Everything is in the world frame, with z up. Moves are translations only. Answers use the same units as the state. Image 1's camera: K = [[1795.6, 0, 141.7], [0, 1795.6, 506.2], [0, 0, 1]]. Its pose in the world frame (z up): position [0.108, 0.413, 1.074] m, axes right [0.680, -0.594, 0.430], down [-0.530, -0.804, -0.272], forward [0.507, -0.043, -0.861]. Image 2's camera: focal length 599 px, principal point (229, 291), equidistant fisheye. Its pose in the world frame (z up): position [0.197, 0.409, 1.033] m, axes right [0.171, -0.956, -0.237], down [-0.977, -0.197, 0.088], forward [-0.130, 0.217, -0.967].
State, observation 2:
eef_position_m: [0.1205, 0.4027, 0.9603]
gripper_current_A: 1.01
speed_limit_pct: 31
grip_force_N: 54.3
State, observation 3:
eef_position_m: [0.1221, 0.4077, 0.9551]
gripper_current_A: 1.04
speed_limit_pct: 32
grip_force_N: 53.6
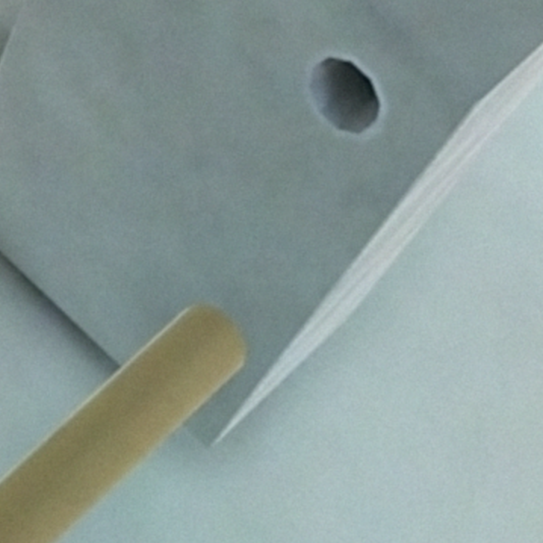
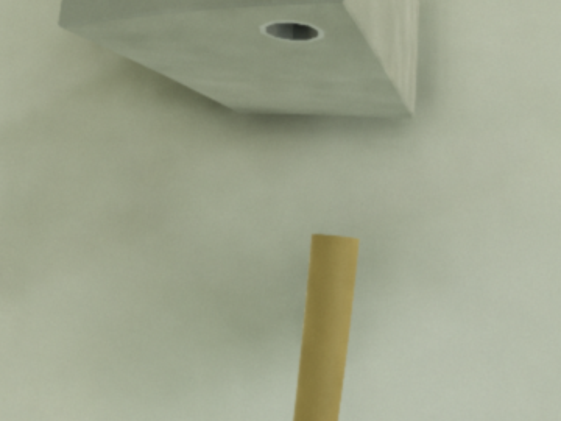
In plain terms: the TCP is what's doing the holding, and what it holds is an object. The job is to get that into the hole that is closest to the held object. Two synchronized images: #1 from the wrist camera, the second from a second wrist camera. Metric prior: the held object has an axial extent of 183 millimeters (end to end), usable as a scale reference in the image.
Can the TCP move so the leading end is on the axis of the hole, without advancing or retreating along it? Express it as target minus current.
[-0.0007, 0.0083, -0.0001]

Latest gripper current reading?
1.04 A
